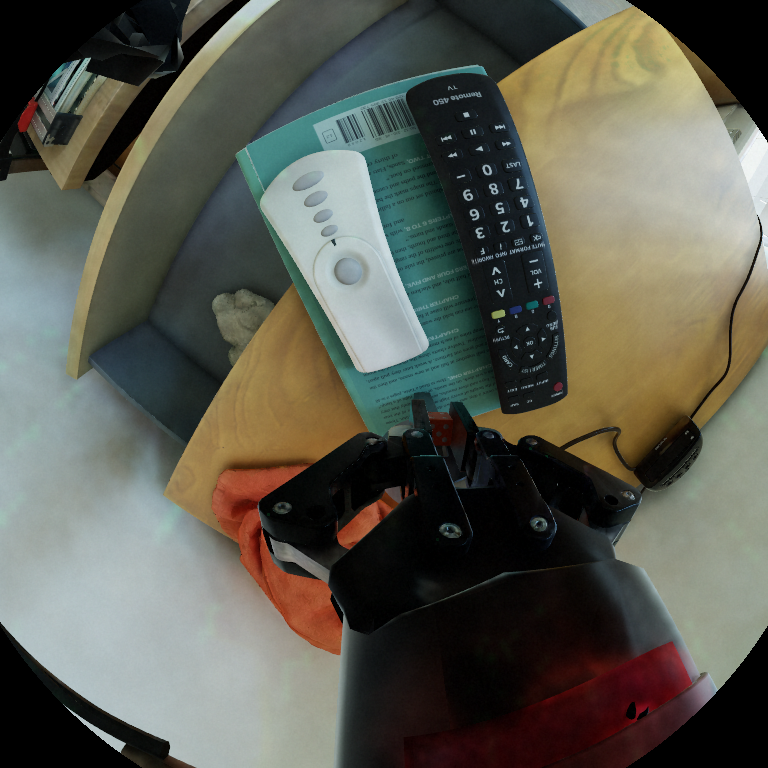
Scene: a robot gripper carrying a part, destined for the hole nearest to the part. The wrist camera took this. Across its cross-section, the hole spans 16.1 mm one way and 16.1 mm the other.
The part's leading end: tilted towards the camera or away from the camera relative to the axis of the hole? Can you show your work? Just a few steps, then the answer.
Leading end at (435, 440)
10 mm back along its center line: (436, 423)
If it were straight, that would be at (436, 426)
The difference has a component of 3.5 px away from the camera
At about 1.11 px/mm, that's 3.5 / 1.11 = 3.2 mm
Its back end leans asin(3.2 / 10) = 19° that way, so its leading end points towards the camera
So: Towards
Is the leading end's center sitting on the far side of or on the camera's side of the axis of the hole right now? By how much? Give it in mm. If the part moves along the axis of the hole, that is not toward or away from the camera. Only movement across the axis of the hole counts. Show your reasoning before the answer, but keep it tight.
Leading end at (435, 440), hole at (431, 446)
Gap along the axis ≈ 2.8 mm
Pushed straight in, it lands at (434, 444)
Its miss has a component of 2.1 px away from the camera
Scale that way ≈ 1.17 px/mm
Offset = 2.1 / 1.17 = 1.8 mm
So: Far side, 1.8 mm
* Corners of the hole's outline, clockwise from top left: (415, 437), (443, 436), (447, 455), (417, 456)
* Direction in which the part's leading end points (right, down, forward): [-0.04, 0.98, 0.21]
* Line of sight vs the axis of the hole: 49°
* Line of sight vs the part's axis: 68°
